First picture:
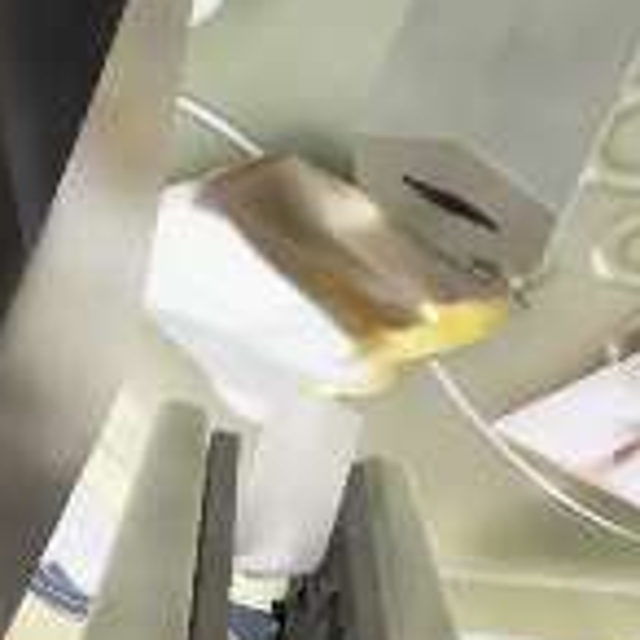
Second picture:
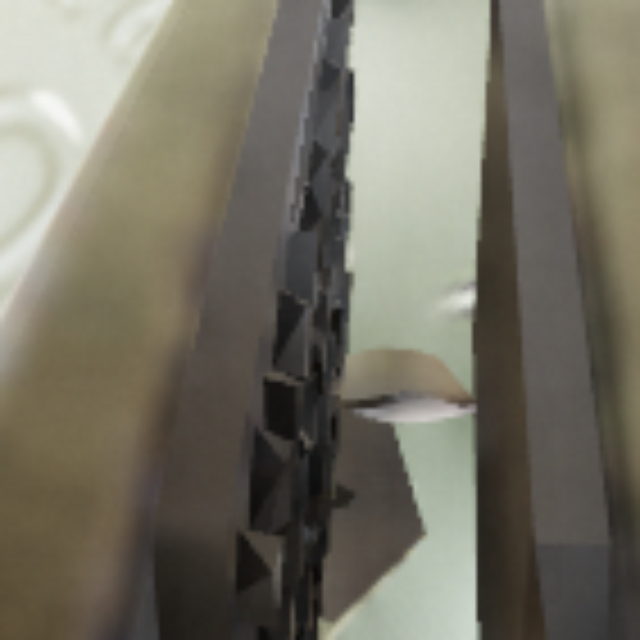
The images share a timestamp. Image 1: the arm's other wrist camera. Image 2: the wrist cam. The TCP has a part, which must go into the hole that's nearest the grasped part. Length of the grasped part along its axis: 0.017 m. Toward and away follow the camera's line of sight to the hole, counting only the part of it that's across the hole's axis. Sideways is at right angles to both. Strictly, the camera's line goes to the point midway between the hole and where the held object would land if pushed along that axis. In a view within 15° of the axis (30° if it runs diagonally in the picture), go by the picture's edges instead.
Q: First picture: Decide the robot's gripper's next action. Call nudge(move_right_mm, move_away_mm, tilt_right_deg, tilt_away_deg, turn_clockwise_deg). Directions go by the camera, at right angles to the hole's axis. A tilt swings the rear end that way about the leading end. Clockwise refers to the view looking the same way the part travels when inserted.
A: nudge(2.4, -3.2, -7, 29, 0)
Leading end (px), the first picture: [322, 396]
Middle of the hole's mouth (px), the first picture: [450, 203]
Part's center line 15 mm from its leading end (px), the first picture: [271, 558]
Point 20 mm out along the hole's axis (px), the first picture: [335, 445]
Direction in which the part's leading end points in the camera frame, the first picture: [0.25, -0.82, 0.51]
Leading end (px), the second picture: [377, 363]
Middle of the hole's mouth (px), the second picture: [297, 495]
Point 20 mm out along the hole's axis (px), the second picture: [354, 395]
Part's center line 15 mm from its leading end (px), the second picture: [412, 404]
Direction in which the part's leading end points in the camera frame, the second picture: [-0.16, -0.07, 0.98]
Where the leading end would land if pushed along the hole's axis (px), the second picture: [328, 448]
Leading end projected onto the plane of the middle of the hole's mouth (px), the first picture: [414, 205]
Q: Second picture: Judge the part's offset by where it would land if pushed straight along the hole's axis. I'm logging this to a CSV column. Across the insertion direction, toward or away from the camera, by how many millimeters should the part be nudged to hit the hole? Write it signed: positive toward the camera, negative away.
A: 4.0
